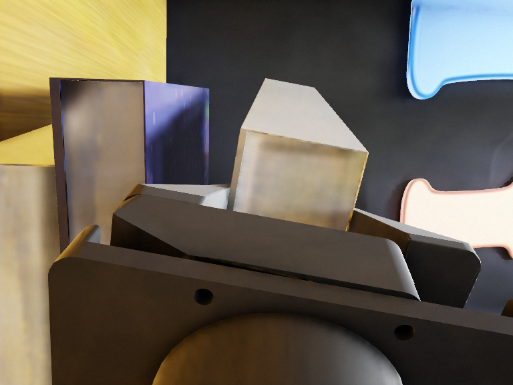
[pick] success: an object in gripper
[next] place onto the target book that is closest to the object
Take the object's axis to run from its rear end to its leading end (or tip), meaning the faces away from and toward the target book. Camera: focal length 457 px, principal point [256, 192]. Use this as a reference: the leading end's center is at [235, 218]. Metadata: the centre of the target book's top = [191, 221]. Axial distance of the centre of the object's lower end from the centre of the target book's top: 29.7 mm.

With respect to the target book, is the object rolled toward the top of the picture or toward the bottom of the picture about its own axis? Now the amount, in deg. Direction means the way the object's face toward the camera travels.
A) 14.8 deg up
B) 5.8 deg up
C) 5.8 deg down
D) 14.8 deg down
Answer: C
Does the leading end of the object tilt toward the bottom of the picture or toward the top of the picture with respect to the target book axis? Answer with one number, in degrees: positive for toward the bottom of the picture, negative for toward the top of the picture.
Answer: -9.3
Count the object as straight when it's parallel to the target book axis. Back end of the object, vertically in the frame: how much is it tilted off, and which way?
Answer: 9.3°, down
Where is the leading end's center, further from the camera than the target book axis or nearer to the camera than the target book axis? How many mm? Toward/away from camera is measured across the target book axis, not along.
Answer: Unclear from this view: somewhere between 19.0 mm nearer and 6.0 mm further. A closer look or another angle would help.
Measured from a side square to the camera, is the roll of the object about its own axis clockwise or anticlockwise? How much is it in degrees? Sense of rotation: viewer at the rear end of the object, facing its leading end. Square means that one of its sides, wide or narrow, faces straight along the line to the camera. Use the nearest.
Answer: 21.5 deg anticlockwise
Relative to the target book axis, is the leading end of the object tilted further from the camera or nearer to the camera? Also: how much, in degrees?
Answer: 0.6 deg further
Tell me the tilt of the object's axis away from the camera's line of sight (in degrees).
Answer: 88.4
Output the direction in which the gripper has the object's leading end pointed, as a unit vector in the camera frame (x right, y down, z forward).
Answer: [-0.98, -0.19, -0.01]
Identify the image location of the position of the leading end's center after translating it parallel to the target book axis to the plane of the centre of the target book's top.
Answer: [191, 217]
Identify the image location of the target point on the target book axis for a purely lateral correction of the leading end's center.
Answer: [235, 222]
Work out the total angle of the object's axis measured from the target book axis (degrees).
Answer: 9.3
